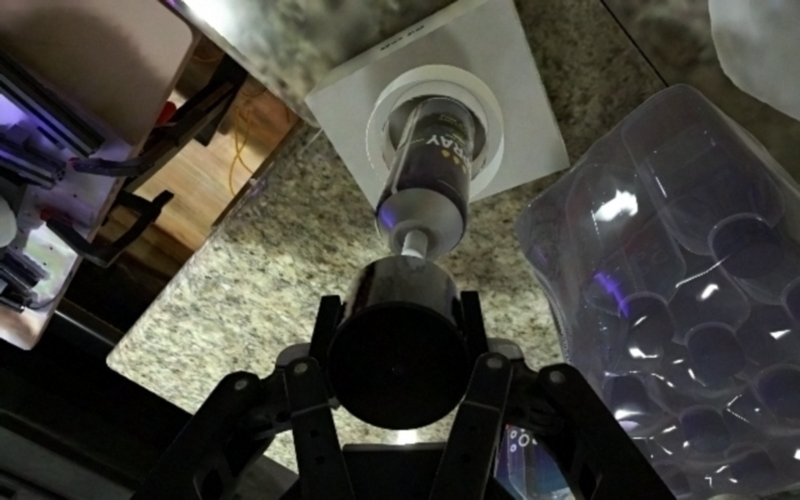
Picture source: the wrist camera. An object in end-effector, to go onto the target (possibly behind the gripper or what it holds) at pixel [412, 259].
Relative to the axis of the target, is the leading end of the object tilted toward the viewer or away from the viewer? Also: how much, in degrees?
20° away

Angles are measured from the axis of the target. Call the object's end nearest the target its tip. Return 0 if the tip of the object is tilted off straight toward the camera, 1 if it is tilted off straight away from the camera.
1

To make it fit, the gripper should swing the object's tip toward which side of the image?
Right

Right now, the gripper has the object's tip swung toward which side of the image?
Left

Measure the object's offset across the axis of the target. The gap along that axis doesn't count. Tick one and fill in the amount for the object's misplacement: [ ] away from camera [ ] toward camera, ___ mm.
Toward camera, 2.6 mm

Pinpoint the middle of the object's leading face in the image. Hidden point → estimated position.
(402, 310)

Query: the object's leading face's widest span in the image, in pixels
118

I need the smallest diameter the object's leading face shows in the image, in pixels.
107

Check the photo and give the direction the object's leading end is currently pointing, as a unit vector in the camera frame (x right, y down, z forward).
[0.04, -0.32, 0.95]

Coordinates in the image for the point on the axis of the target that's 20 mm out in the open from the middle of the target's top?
(406, 285)

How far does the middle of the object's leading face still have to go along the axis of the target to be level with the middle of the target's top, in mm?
39.4 mm

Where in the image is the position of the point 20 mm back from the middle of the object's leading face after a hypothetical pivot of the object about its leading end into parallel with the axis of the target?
(395, 345)

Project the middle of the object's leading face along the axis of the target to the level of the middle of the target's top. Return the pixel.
(414, 255)

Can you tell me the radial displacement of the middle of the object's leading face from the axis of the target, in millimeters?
2.7
